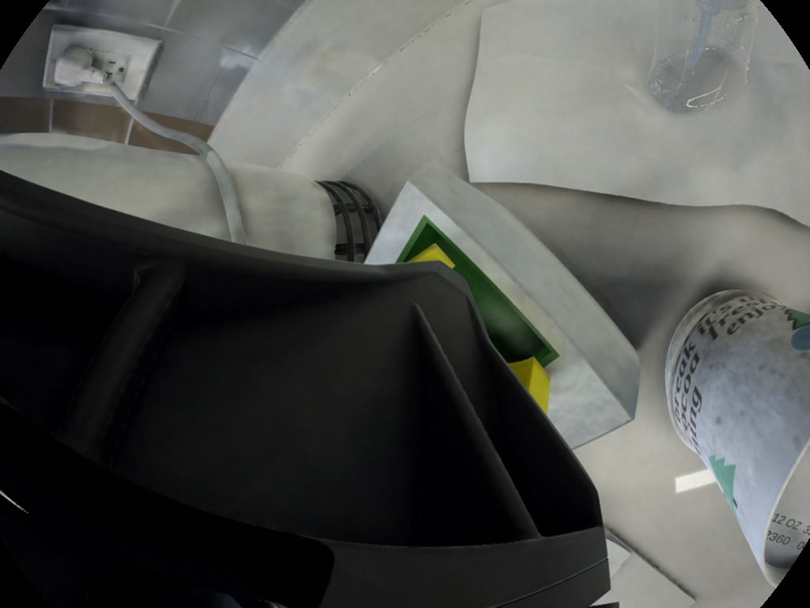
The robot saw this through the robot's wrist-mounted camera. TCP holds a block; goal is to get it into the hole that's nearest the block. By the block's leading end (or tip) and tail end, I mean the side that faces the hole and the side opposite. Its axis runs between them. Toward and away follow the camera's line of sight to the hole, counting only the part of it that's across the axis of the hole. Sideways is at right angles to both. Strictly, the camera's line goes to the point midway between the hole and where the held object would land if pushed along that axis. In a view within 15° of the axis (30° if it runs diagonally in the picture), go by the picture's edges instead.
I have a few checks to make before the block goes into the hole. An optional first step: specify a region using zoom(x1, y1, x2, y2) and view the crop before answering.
zoom(350, 80, 720, 450)
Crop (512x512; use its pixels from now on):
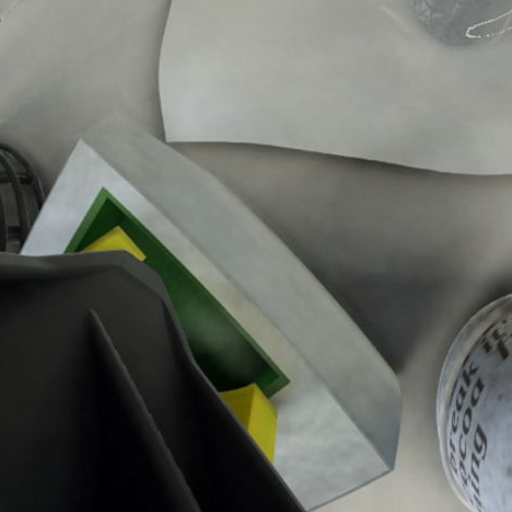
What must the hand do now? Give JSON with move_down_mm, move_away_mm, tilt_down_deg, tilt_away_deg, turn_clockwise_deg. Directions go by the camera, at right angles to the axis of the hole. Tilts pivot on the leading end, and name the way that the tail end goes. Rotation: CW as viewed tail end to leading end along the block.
{"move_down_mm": -7.3, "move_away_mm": 1.2, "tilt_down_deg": -10, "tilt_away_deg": 11, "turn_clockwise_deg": -8}
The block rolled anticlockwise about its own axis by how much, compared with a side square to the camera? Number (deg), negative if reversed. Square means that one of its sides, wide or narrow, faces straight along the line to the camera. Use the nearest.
-21.2
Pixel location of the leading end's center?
(160, 353)
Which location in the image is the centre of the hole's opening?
(157, 321)
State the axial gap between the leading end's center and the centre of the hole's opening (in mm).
8.6 mm
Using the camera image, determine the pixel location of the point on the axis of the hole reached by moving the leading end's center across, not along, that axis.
(140, 333)
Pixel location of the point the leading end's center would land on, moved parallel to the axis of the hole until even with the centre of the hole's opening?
(176, 340)
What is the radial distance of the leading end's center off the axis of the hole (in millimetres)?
7.4 mm
